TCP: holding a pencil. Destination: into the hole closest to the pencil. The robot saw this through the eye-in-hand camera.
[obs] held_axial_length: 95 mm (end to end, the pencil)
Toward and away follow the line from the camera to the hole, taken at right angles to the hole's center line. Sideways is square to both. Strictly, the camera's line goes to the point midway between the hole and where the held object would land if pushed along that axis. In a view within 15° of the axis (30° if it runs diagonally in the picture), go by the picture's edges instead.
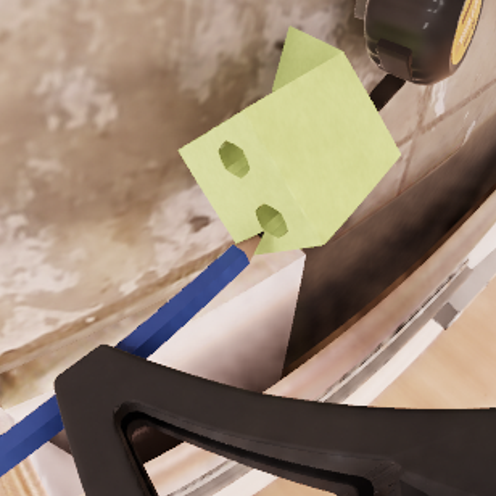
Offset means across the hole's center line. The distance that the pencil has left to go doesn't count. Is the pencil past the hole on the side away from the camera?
Yes
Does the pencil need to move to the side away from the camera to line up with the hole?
No
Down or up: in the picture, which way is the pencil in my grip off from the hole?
down
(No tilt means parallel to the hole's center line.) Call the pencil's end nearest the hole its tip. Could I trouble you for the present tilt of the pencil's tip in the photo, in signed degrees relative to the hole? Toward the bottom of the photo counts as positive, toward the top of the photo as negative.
-2°
